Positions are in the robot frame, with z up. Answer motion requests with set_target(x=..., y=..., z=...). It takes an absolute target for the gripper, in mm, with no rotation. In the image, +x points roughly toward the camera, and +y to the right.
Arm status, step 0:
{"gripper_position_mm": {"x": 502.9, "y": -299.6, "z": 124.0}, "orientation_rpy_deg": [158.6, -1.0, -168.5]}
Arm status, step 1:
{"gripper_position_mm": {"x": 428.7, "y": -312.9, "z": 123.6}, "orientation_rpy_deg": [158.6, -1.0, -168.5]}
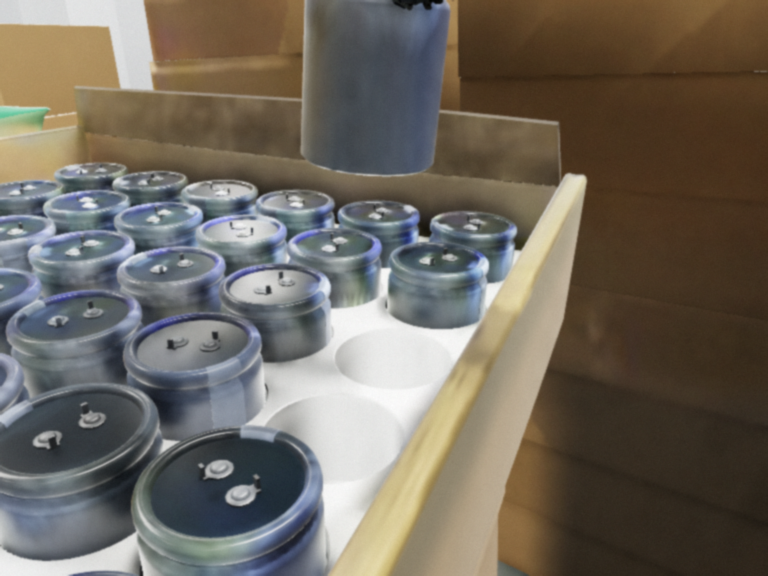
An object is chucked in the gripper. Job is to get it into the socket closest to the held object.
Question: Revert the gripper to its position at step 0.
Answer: set_target(x=502.9, y=-299.6, z=124.0)
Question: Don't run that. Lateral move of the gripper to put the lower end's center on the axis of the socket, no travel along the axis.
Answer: set_target(x=426.7, y=-303.4, z=123.6)
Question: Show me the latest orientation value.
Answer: [158.6, -1.0, -168.5]
